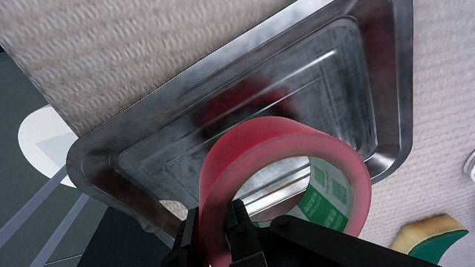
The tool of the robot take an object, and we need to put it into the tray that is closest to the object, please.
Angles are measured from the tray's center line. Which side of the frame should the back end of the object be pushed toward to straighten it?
Left

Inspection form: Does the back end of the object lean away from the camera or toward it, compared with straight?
The back end leans 13.1° toward the camera.

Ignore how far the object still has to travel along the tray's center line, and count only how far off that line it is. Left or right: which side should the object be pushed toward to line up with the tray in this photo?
right
